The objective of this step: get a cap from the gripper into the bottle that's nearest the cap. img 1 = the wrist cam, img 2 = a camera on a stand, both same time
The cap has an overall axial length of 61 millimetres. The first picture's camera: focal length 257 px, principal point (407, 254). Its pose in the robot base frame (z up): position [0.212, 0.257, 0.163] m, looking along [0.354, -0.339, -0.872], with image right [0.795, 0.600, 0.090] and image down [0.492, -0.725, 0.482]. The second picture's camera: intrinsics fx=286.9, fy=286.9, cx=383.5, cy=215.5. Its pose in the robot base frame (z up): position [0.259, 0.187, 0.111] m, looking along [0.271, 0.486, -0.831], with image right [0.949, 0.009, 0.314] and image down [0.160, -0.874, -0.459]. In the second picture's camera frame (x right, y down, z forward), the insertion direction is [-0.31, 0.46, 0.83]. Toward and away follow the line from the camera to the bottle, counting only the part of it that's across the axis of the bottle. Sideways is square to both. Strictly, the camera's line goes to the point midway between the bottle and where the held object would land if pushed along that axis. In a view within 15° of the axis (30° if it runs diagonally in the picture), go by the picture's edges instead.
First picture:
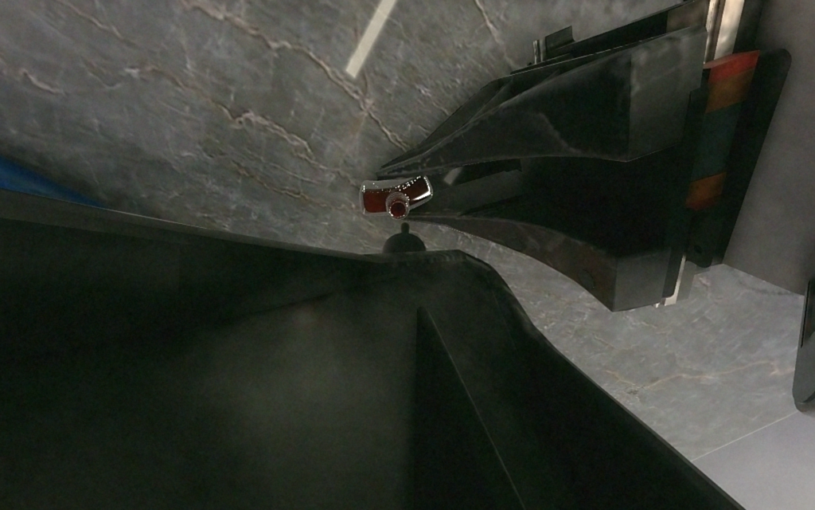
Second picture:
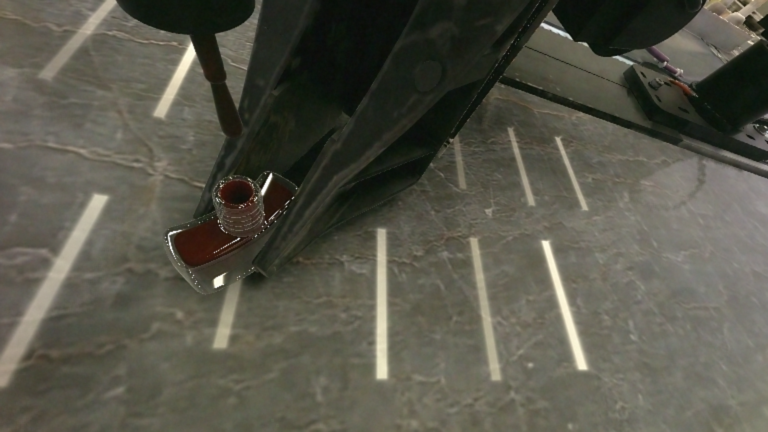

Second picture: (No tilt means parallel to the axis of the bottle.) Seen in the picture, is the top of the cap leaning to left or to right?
left

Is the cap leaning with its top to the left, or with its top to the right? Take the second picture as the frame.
Top to the left

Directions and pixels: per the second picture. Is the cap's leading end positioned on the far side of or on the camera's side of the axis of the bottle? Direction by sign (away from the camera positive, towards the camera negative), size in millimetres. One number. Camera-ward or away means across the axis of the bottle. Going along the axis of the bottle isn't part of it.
0.6

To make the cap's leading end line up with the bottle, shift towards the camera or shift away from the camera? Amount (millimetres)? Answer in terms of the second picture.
0.6 mm towards

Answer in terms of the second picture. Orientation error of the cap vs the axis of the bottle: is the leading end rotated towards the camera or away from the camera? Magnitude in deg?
1.2° away
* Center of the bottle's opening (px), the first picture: (398, 209)
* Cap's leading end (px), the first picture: (405, 225)
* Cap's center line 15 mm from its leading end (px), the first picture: (404, 240)
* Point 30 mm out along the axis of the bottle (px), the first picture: (402, 234)
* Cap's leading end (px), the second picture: (233, 132)
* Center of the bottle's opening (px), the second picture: (236, 192)
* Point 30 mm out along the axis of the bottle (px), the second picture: (217, 98)
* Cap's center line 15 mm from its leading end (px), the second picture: (212, 66)
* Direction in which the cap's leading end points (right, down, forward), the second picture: [-0.24, 0.42, 0.87]
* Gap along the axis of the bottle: 21.0 mm
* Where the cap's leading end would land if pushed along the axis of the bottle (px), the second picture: (243, 189)
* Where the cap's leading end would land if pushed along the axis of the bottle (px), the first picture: (401, 209)
